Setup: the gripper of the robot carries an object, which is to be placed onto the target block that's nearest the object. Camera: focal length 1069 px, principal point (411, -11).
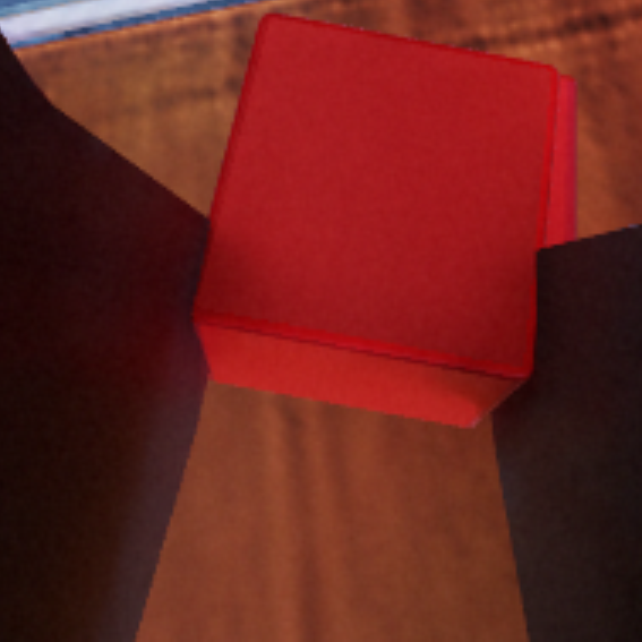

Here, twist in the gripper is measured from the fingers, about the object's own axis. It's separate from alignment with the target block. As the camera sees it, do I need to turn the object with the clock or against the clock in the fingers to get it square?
against
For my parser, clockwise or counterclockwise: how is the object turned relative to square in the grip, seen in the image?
clockwise
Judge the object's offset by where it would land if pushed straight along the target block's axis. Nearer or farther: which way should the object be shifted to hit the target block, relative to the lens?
Farther
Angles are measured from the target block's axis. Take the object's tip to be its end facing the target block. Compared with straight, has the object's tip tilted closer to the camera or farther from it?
Farther from the camera.
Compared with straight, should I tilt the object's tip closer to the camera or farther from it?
Closer to the camera.
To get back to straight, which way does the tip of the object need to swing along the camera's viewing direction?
Toward the camera
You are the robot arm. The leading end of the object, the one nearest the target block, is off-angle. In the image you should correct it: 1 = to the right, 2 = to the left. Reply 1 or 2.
1
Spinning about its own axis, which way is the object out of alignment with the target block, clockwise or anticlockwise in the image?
It's out clockwise.
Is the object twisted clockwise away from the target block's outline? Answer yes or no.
Yes
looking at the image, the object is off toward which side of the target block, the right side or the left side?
the left side
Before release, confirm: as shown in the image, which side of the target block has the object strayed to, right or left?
Left
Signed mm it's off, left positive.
14.0 mm
